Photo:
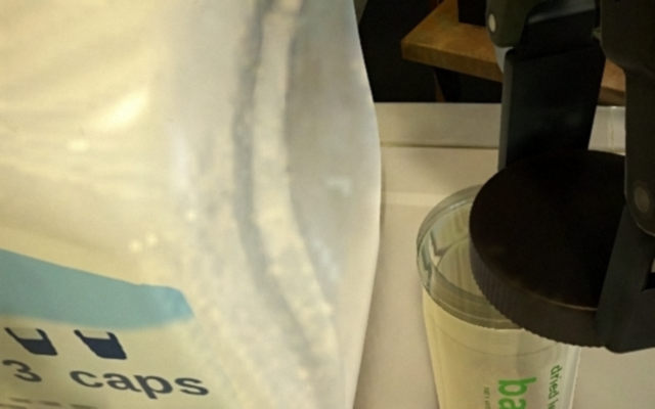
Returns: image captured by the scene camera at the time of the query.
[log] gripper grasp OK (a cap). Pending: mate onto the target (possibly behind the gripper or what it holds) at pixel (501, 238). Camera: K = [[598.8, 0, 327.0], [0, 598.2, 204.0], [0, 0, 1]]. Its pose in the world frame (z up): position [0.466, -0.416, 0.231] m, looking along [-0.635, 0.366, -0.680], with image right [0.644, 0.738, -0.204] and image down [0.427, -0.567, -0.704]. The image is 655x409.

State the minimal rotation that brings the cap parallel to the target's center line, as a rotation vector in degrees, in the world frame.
[1, 0, 0]
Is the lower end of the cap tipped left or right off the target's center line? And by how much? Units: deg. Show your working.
Lower end at [578, 256]
10 mm back along its center line: [582, 227]
If it were straight, that would be at [581, 228]
The difference has a component of 0.7 px right
At about 4.72 px/mm, that's 0.7 / 4.72 = 0.1 mm
Its top leans asin(0.1 / 10) = 1° that way, so its lower end points left
=> left, 1°
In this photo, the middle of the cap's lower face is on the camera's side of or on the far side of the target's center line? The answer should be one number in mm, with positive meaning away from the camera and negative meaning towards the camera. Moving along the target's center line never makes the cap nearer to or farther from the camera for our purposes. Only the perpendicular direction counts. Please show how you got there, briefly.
Lower end at [578, 256], target at [501, 238]
Gap along the axis ≈ 4.5 mm
Pushed straight on, it lands at [576, 268]
Its miss has a component of 24.1 px towards the camera
Scale that way ≈ 2.98 px/mm
Offset = 24.1 / 2.98 = 8.1 mm
=> -8.1
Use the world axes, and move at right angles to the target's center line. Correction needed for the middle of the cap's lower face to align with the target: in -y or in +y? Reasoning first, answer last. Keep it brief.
Move right ≈ -18.5 mm, along [0.84, 0.54, 0.00]
Move away from the camera ≈ 8.1 mm, along [-0.54, 0.84, 0.00]
y: -18.5 × 0.54 + 8.1 × 0.84 = -3.2 mm
=> -y
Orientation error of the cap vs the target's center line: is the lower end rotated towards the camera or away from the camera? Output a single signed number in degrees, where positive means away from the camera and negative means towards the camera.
-1
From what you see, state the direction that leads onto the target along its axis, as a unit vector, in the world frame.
[0.00, 0.00, -1.00]
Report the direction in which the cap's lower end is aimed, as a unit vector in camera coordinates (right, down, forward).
[0.19, 0.71, 0.68]
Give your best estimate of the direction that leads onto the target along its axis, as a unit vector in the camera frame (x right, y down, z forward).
[0.20, 0.70, 0.68]
